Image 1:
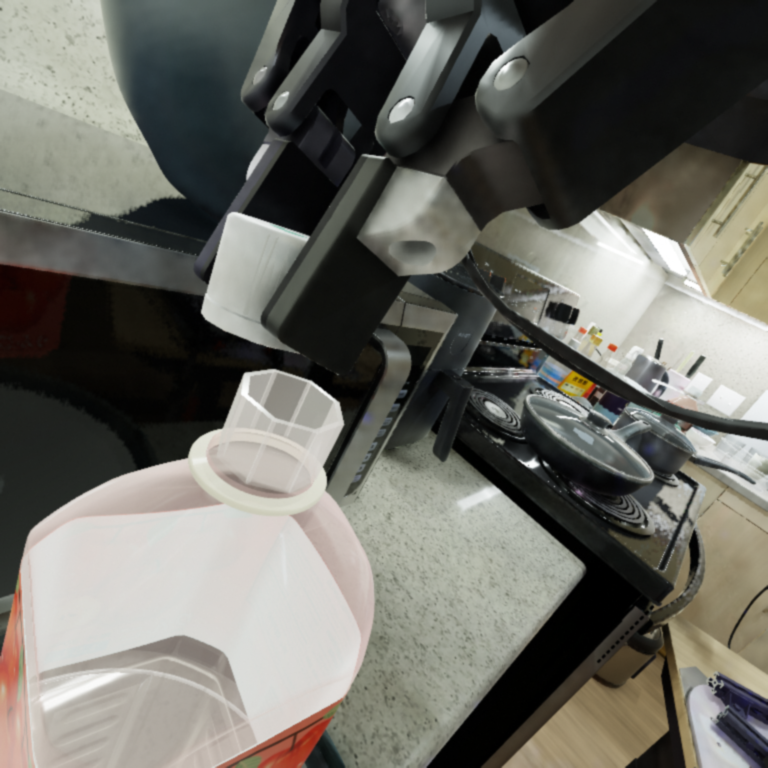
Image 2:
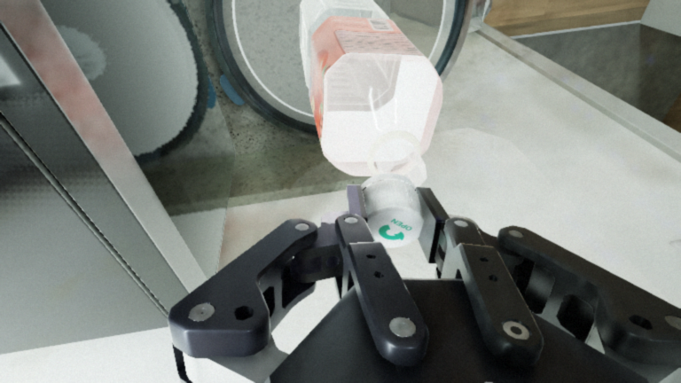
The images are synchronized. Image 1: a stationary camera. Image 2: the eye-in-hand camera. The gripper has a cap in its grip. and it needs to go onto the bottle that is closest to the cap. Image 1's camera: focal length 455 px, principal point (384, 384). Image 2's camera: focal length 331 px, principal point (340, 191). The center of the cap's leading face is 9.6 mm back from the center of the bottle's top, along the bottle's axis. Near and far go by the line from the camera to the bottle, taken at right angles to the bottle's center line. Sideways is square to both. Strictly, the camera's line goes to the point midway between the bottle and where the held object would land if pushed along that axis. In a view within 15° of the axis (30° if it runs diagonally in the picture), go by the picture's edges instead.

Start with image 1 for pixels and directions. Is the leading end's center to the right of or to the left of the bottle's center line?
left
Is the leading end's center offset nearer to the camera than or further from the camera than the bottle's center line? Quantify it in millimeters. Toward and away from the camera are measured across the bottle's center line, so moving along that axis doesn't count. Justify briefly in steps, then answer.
Image 1: leading end at (273, 332), bottle at (294, 398)
Image 2: leading end at (385, 195), bottle at (405, 178)
Let g be the gap along the axis, d the offset away from image 1's camera, and s the offset to the right in image 1
s ≈ -10.1 mm
In image 1 it looks 12.1 mm out along the axis: 0.89 g + 0.46 d + 0.02 s = 12.1
In image 2 it looks 4.2 mm out along the axis: 0.68 g - 0.66 d - 0.31 s = 4.2
Solving: g = 9.6 mm, d = 8.2 mm
=> further, 8.2 mm
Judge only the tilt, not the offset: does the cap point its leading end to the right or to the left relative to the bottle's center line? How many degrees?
right, 6°
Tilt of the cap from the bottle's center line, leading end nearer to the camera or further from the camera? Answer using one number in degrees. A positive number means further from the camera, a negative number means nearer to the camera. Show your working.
Leading end at (273, 332)
20 mm back along its center line: (297, 248)
If it were straight, that would be at (305, 252)
The difference has a component of 1.6 px further from the camera
At about 0.88 px/mm, that's 1.6 / 0.88 = 1.8 mm
Its tail end leans asin(1.8 / 20) = 5° that way, so its leading end points nearer to the camera
=> -5
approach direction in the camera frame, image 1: [-0.44, 0.83, 0.36]
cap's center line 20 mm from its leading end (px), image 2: (390, 224)
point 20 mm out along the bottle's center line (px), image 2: (416, 203)
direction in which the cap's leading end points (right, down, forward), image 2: [0.00, -0.68, 0.74]
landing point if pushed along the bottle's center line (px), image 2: (381, 183)
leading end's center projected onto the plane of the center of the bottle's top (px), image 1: (259, 367)
